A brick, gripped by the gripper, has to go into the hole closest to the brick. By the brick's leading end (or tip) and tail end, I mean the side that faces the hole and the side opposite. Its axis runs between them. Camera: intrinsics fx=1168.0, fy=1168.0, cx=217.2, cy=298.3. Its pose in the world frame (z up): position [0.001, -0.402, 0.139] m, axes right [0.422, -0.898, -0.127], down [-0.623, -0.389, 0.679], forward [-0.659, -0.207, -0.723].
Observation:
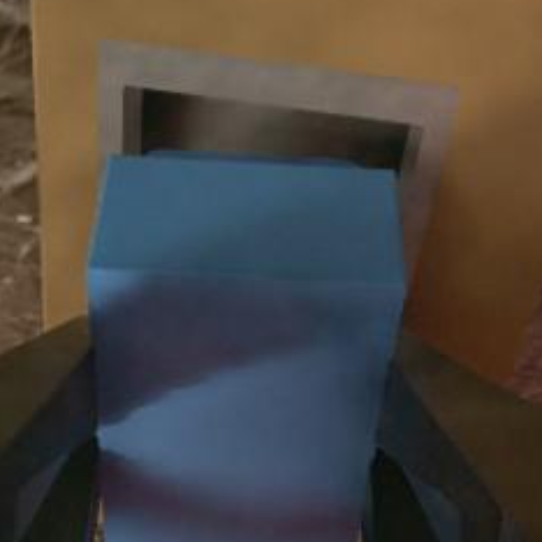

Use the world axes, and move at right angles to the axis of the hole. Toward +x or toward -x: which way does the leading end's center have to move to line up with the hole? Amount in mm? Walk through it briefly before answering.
Move to the right ≈ 0.2 mm, along [0.34, -0.94, 0.00]
Move further from the camera ≈ -0.1 mm, along [-0.94, -0.34, 0.00]
x: 0.2 × 0.34 + -0.1 × -0.94 = 0.2 mm
Answer: +x, 0.2 mm
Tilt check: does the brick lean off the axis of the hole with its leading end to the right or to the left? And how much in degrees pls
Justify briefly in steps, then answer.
Leading end at [241, 333]
20 mm back along its center line: [235, 454]
If it were straight, that would be at [222, 452]
The difference has a component of 12.4 px to the right
At about 8.48 px/mm, that's 12.4 / 8.48 = 1.5 mm
Its tail end leans asin(1.5 / 20) = 4° that way, so its leading end points to the left
Answer: left, 4°
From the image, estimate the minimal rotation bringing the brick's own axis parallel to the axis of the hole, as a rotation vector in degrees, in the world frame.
[-4, -2, 0]
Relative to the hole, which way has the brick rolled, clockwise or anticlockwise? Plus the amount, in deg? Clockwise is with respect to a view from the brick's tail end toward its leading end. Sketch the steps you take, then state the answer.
Across its leading end, its midline runs from [140, 327] to [343, 339]
Matched to the hole, that would run from [140, 324] to [342, 342]
So it's rolled about 3° anticlockwise
Answer: anticlockwise, 3°
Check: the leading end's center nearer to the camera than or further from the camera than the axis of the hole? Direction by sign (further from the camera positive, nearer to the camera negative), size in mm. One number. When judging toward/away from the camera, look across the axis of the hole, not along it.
0.1
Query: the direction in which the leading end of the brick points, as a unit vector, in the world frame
[-0.03, 0.07, -1.00]
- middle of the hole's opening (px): [246, 314]
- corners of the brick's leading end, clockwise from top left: [135, 145], [369, 158], [323, 478], [144, 467]
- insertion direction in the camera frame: [0.13, -0.68, 0.72]
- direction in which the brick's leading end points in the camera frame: [0.05, -0.69, 0.72]
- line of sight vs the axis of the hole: 44°
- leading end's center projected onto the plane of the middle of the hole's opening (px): [245, 314]
